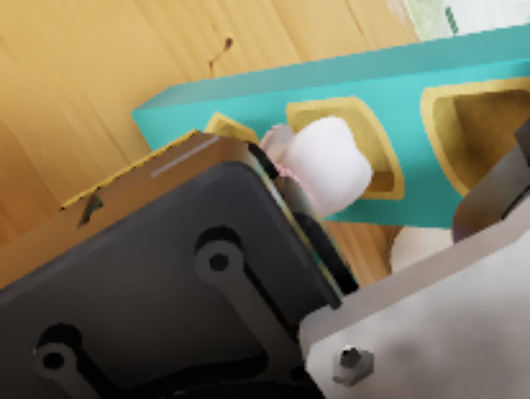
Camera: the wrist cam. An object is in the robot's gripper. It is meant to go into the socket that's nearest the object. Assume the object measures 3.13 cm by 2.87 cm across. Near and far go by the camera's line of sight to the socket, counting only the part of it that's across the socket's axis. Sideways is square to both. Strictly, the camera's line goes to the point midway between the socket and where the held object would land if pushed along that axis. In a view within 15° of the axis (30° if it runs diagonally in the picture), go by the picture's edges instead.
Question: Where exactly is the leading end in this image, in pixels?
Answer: [328, 147]

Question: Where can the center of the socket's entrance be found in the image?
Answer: [343, 150]

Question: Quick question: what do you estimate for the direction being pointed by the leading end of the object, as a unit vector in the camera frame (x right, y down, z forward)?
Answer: [0.58, -0.55, 0.60]

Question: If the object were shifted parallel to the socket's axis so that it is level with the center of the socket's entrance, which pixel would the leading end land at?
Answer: [337, 139]

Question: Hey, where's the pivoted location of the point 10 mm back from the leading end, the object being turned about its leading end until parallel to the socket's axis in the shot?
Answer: [310, 165]

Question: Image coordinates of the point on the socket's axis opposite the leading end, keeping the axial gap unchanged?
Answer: [335, 158]
